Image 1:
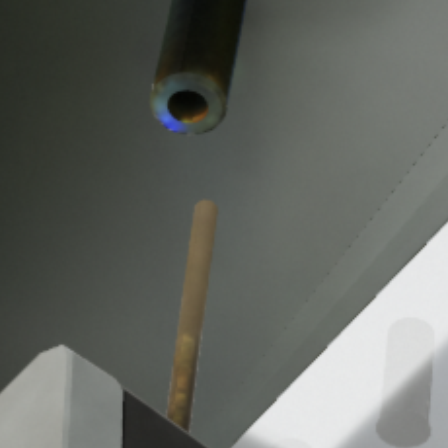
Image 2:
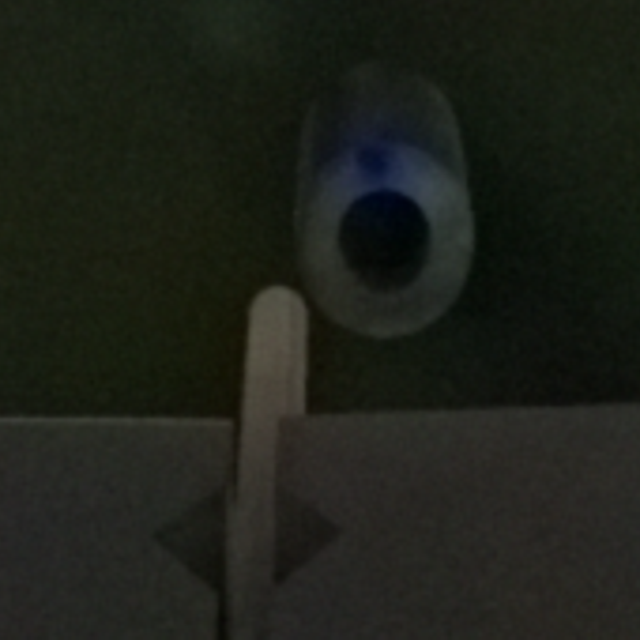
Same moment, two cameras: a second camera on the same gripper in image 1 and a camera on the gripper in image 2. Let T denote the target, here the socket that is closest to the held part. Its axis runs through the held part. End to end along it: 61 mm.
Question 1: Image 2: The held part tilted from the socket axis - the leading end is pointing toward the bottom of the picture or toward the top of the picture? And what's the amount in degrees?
up, 3.8°

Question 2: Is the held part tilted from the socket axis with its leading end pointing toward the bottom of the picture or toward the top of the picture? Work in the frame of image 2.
up

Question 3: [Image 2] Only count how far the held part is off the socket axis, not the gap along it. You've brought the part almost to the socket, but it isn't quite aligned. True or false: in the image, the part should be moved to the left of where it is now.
False

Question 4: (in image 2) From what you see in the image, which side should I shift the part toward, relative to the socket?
The right
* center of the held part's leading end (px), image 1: (206, 207)
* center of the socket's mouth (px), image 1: (187, 106)
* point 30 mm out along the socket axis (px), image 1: (139, 344)
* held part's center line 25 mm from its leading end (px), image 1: (180, 407)
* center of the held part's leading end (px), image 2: (278, 313)
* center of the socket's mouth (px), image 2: (384, 241)
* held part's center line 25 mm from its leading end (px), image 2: (262, 620)
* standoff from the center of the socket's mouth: 10.3 mm
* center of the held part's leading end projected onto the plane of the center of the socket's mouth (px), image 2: (284, 241)
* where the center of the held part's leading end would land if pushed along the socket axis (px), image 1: (220, 131)
